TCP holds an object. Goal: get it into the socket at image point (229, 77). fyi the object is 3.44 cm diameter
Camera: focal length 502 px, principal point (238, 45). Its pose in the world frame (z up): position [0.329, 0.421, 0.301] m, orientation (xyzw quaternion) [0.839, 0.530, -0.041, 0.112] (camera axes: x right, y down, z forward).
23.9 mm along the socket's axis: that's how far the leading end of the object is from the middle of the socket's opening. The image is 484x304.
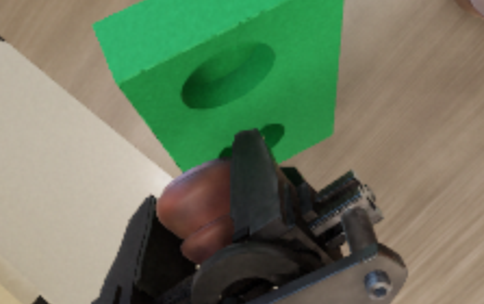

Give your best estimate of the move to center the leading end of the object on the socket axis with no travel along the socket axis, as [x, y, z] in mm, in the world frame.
[-5.2, 25.4, -1.6]

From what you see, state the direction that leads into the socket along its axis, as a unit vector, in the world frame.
[-0.83, -0.20, -0.52]

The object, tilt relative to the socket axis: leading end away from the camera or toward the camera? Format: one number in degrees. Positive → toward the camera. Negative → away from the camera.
+4

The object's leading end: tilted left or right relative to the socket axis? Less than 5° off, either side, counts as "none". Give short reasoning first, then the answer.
Leading end at (199, 177)
20 mm back along its center line: (224, 234)
If it were straight, that would be at (224, 232)
The difference has a component of 1.2 px left
At about 3.22 px/mm, that's 1.2 / 3.22 = 0.4 mm
Its back end leans asin(0.4 / 20) = 1° that way, so its leading end points right
=> none

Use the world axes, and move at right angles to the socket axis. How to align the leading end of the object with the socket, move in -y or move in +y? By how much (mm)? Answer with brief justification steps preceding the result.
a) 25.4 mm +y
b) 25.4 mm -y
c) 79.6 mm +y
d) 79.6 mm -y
Move right ≈ 24.5 mm, along [-0.02, 0.94, -0.34]
Move away from the camera ≈ -8.6 mm, along [0.56, -0.27, -0.78]
y: 24.5 × 0.94 + -8.6 × -0.27 = 25.4 mm
=> a

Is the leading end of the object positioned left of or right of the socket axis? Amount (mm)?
left, 24.5 mm

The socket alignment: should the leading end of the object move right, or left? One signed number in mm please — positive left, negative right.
-24.5

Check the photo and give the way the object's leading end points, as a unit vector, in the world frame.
[-0.87, -0.17, -0.47]

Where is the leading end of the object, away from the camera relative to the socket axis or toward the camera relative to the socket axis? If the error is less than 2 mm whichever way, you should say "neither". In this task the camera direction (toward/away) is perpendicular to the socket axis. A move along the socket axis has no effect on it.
away
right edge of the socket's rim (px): (274, 54)
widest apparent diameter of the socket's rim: 104 px
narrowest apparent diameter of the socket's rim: 49 px
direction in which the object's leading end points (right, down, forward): [-0.43, -0.78, 0.45]
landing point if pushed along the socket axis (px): (172, 119)
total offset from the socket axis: 25.9 mm
